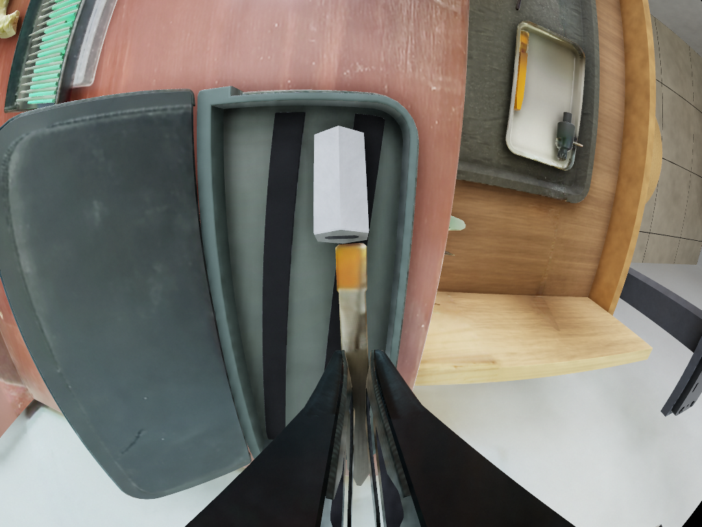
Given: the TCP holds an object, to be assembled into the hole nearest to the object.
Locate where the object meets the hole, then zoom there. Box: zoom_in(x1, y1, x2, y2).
zoom_in(260, 210, 410, 360)
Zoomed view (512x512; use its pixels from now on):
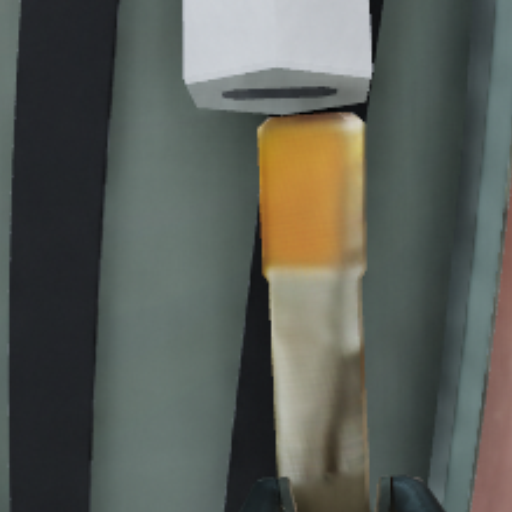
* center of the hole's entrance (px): x=279, y=93
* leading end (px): x=311, y=116
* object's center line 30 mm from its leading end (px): x=323, y=433
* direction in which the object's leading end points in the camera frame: [-0.04, -1.00, 0.05]
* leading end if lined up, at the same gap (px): x=280, y=116
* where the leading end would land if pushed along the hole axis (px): x=310, y=93

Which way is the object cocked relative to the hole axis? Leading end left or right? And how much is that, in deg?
left, 0.4 degrees

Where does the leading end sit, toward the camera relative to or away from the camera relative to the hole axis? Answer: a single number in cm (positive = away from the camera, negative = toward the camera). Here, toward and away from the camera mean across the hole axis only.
0.1

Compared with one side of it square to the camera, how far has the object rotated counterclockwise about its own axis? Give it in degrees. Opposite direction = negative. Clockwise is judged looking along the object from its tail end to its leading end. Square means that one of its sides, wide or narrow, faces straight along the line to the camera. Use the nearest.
15.4

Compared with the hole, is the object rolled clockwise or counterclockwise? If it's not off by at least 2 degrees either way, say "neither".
counterclockwise

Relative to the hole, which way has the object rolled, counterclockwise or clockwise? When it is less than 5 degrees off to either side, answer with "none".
counterclockwise
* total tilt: 6.0 degrees
